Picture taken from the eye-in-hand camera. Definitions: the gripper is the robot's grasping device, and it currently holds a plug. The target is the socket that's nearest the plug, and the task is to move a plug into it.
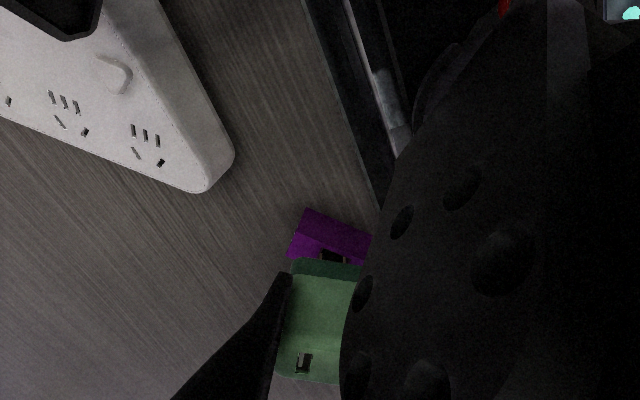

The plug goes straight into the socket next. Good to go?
Not yet. Swing the plug's back end 7 deg left, pivoting on its leading end. Turn it 13 deg clockwise, as seen from its back end. Shift the plug 1 mm right and 6 mm farther from the camera. Then guide it straight in.

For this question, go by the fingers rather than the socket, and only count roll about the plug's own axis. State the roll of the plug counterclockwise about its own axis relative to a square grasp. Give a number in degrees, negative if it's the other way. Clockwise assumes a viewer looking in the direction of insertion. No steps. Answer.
12

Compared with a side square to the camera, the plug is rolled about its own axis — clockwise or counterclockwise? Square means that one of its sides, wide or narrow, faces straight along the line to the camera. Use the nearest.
Clockwise

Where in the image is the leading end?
[331, 258]

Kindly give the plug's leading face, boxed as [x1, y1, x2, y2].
[318, 252, 345, 264]

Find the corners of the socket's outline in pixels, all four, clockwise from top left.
[323, 248], [349, 259], [343, 268], [318, 258]

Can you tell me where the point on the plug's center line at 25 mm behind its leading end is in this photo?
[330, 292]

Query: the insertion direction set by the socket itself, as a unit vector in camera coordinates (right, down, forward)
[0.18, -0.49, 0.86]

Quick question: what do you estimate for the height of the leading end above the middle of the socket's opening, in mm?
7

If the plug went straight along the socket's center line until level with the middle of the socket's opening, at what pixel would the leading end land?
[333, 250]
